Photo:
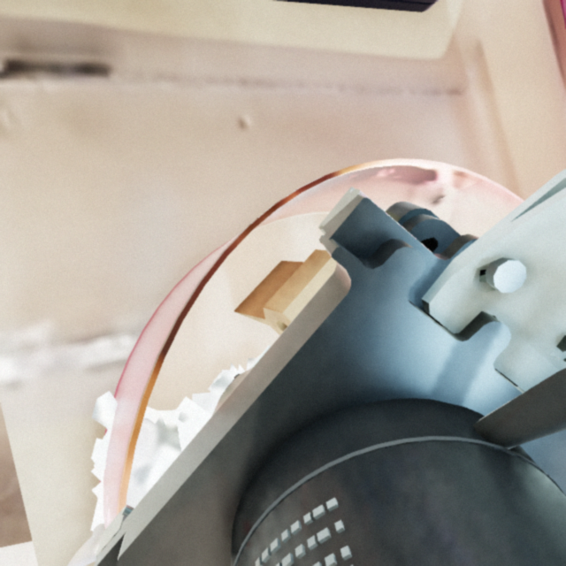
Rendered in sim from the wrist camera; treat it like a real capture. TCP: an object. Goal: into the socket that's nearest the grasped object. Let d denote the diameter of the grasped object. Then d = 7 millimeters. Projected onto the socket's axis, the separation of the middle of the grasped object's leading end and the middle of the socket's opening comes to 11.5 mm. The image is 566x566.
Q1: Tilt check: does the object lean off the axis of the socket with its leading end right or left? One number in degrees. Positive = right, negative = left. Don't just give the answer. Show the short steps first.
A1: Leading end at (270, 346)
10 mm back along its center line: (258, 365)
If it were straight, that would be at (255, 363)
The difference has a component of 4.1 px right
At about 2.31 px/mm, that's 4.1 / 2.31 = 1.8 mm
Its back end leans asin(1.8 / 10) = 10° that way, so its leading end points left
Final answer: -10
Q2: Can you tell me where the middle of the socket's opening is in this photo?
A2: (284, 328)
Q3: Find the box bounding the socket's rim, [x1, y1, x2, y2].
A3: [276, 320, 292, 335]
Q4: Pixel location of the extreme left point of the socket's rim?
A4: (276, 321)
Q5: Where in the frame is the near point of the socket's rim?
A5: (286, 325)
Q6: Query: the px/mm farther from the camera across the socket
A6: 0.7
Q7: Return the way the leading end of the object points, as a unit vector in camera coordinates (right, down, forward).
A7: [0.47, -0.77, 0.43]
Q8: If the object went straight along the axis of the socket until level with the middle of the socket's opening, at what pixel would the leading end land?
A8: (285, 327)
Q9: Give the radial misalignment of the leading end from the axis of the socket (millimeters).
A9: 1.8
